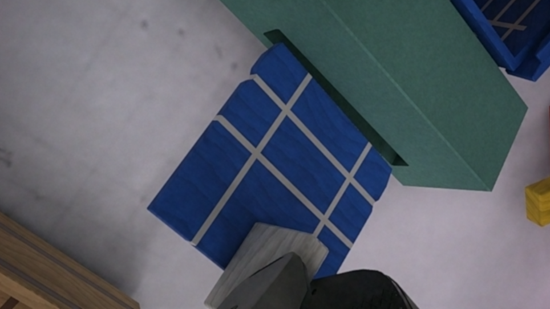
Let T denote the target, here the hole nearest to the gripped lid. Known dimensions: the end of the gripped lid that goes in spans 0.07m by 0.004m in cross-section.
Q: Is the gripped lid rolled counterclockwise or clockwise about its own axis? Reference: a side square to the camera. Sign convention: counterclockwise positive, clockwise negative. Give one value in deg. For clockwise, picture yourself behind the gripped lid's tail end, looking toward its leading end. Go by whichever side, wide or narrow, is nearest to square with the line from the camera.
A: -32
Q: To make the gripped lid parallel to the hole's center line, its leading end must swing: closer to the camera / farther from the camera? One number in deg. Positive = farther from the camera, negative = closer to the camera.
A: -1
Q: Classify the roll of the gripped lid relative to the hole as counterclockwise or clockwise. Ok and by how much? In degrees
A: clockwise, 1°
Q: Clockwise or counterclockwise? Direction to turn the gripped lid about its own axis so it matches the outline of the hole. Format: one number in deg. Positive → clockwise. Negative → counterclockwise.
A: -1
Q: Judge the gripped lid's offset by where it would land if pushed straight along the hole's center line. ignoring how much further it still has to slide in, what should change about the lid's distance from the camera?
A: make it farther
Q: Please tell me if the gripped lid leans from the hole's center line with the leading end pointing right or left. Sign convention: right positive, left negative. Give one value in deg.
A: +2
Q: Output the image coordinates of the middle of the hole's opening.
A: [340, 104]
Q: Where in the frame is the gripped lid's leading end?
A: [338, 110]
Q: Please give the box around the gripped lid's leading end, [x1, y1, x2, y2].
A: [274, 40, 393, 169]
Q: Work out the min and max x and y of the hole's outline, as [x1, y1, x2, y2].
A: [262, 28, 410, 166]
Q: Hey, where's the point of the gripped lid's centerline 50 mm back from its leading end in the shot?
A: [261, 228]
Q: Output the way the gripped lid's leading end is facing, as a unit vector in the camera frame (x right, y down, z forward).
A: [0.53, -0.77, 0.36]
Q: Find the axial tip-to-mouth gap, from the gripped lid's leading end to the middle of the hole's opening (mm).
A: 3.5 mm
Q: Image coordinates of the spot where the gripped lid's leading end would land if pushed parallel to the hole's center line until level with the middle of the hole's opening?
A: [342, 102]
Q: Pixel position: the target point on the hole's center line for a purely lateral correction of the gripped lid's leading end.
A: [336, 111]
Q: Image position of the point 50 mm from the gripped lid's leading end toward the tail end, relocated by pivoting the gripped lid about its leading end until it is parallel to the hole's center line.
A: [267, 232]
